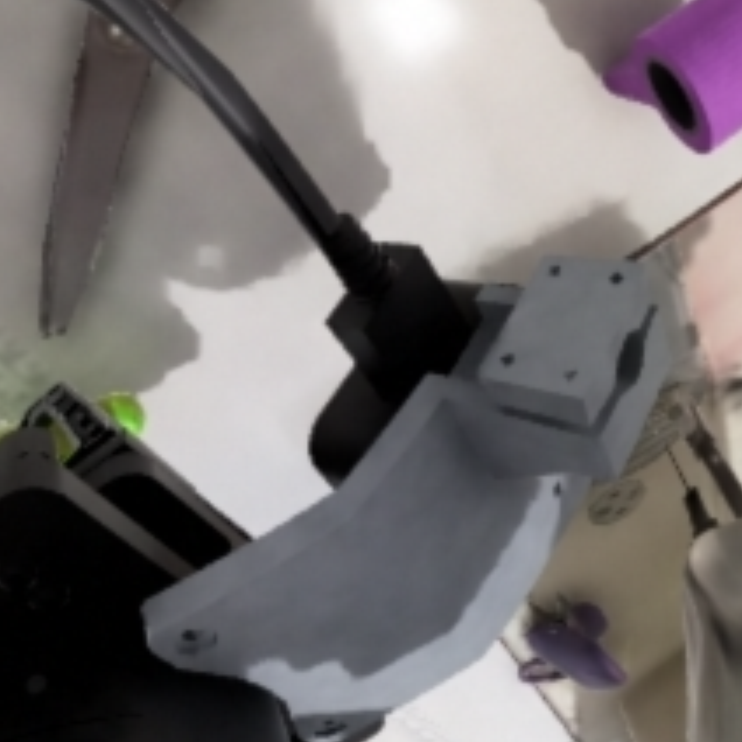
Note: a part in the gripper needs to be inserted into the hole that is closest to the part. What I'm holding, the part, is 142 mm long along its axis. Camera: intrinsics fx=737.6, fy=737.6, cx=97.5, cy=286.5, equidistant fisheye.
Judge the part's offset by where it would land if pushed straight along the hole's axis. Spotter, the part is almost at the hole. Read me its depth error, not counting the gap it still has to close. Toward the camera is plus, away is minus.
-5 mm
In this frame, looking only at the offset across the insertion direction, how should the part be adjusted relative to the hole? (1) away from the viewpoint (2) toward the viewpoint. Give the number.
2
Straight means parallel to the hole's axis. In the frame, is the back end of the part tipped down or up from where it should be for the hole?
up
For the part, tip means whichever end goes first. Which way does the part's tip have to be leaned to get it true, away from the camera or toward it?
Away
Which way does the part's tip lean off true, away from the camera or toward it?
Toward
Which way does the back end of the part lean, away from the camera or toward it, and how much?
Away from the camera, 15 degrees.
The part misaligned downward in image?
No
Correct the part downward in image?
Yes
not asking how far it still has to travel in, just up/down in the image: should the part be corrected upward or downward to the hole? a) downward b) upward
a
